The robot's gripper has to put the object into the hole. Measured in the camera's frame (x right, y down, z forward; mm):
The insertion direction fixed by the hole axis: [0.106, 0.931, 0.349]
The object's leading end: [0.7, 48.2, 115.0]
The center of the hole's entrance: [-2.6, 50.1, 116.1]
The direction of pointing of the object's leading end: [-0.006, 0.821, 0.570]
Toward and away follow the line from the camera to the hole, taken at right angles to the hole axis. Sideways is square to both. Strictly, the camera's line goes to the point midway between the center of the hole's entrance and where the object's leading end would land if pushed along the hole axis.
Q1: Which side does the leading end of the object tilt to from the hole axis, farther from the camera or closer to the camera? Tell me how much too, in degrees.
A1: 15° farther
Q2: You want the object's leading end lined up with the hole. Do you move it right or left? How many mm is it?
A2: 3.5 mm left
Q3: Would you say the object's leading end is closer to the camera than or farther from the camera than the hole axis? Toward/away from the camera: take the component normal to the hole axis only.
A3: Closer
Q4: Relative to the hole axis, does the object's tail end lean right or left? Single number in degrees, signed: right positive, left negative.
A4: 5
